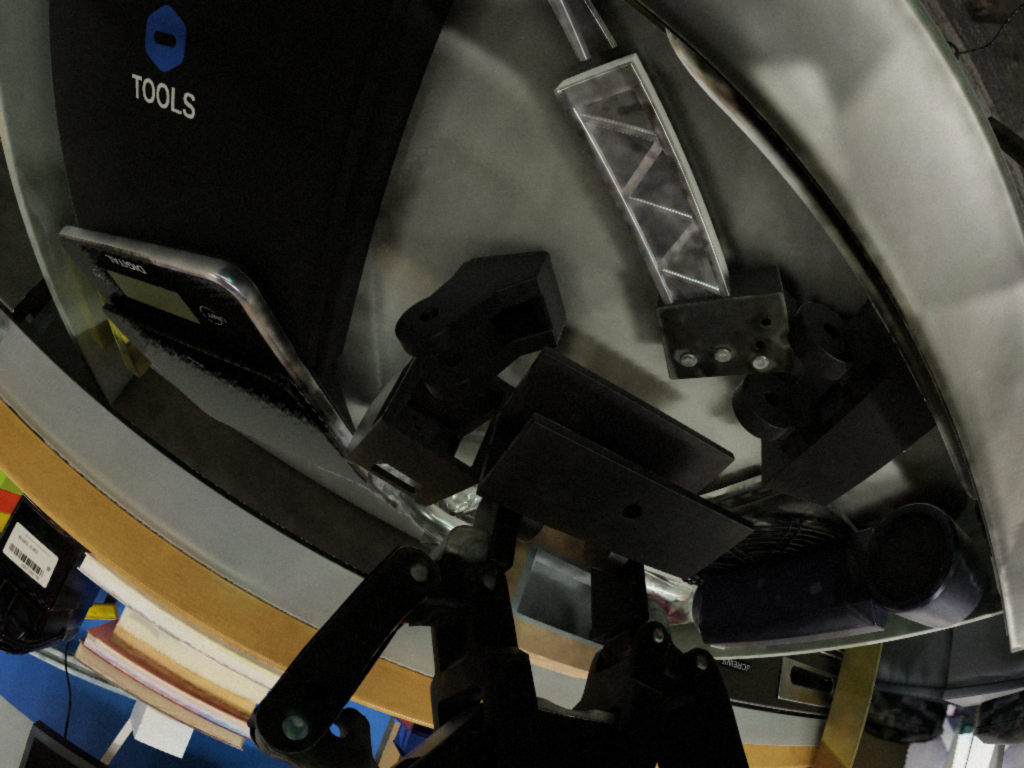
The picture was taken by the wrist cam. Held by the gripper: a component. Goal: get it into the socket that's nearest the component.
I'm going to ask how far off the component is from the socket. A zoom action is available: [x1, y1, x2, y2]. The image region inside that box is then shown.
[320, 310, 720, 710]
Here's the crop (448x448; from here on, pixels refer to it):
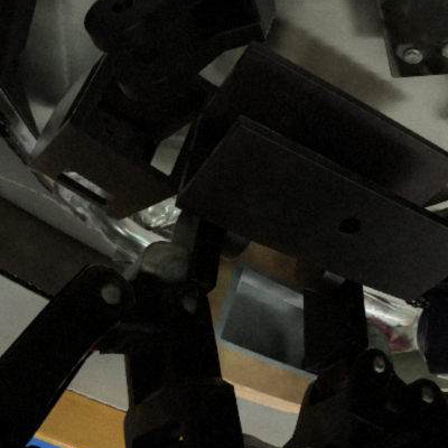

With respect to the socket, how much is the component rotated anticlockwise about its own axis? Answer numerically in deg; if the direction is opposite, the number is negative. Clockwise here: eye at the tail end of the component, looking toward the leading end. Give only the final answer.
1.5

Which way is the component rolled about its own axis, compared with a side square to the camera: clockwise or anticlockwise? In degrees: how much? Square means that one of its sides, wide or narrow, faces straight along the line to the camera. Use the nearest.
34.8° anticlockwise

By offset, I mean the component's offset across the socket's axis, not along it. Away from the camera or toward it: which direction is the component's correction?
Away from the camera.

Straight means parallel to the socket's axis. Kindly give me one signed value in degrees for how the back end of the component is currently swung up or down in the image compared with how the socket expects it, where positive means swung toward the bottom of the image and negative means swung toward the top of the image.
-18.4°
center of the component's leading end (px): [260, 258]
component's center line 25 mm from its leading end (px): [306, 217]
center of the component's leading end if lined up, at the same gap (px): [301, 323]
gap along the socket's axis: 9.0 mm
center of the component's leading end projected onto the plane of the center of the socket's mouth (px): [244, 262]

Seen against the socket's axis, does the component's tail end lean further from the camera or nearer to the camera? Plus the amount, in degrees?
2.5° further

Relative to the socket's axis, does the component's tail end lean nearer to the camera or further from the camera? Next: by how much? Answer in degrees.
2.5° further
